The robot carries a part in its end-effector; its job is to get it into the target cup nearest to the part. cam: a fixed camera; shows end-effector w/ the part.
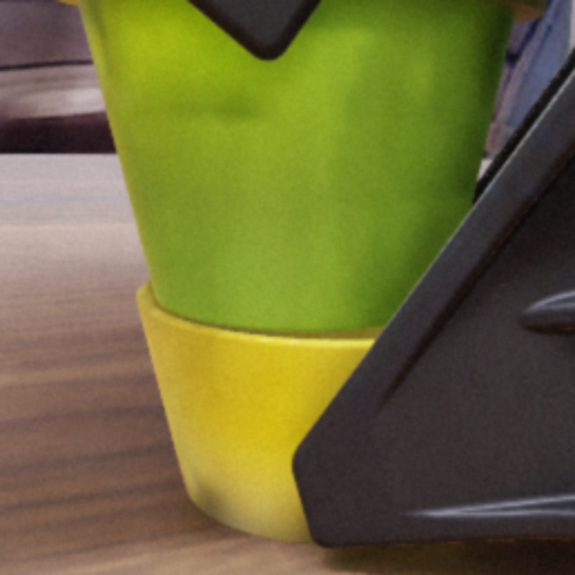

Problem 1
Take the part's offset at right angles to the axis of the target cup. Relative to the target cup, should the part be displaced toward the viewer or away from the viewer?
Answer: Away from the viewer

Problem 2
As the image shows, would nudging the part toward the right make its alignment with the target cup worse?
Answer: No

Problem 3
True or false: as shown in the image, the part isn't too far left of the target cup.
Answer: False

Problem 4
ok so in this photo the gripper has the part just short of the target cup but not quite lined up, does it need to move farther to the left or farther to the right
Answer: farther to the right
